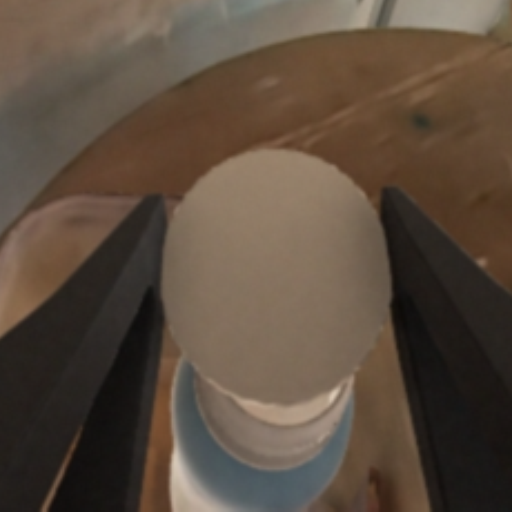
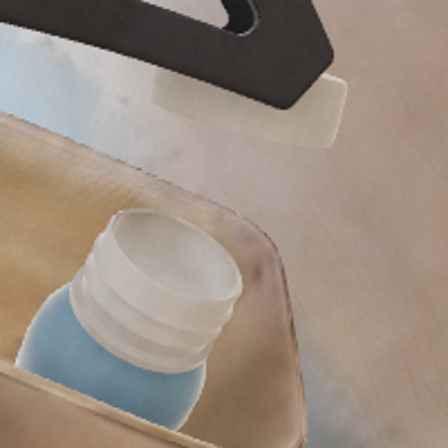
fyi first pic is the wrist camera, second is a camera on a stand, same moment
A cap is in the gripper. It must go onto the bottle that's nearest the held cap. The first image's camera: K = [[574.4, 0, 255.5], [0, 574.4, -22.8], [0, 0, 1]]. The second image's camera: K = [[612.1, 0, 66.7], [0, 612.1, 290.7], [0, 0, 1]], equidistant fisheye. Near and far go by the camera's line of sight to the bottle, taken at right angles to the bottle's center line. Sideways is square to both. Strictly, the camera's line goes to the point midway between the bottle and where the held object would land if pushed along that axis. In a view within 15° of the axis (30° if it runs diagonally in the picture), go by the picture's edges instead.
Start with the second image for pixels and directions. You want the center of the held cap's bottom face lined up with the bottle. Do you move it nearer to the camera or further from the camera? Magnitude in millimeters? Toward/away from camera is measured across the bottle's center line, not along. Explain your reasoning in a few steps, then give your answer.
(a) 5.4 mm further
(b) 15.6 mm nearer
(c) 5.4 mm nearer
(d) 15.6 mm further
The second image: lower end at (241, 118), bottle at (178, 251)
The first image: lower end at (276, 276), bottle at (281, 340)
Let g be the gap along the axis, d the offset away from the second image's camera, and s the offset to the right in the second image
s ≈ -2.0 mm
In the second image it looks 31.9 mm out along the axis: 0.88 g + 0.47 d = 31.9
In the first image it looks -4.9 mm across the axis (right is positive): -0.98 d - 0.21 s = -4.9
Solving: g = 33.4 mm, d = 5.4 mm
=> c
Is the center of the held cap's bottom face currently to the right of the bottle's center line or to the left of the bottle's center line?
Left
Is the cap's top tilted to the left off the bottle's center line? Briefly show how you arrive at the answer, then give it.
Lower end at (241, 118)
10 mm back along its center line: (251, 74)
If it were straight, that would be at (262, 79)
The difference has a component of 12.2 px to the left
At about 4.75 px/mm, that's 12.2 / 4.75 = 2.6 mm
Its top leans asin(2.6 / 10) = 15° that way, so its lower end points to the right
=> Yes
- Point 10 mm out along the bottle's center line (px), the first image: (288, 322)
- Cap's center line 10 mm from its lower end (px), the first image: (275, 264)
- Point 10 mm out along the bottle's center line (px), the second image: (198, 217)
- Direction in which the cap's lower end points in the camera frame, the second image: [-0.15, 0.88, 0.45]
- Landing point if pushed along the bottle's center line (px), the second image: (176, 237)
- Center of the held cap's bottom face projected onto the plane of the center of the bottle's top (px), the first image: (257, 343)
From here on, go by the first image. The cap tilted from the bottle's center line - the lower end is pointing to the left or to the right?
Right
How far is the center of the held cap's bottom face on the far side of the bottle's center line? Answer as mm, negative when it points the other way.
-2.9
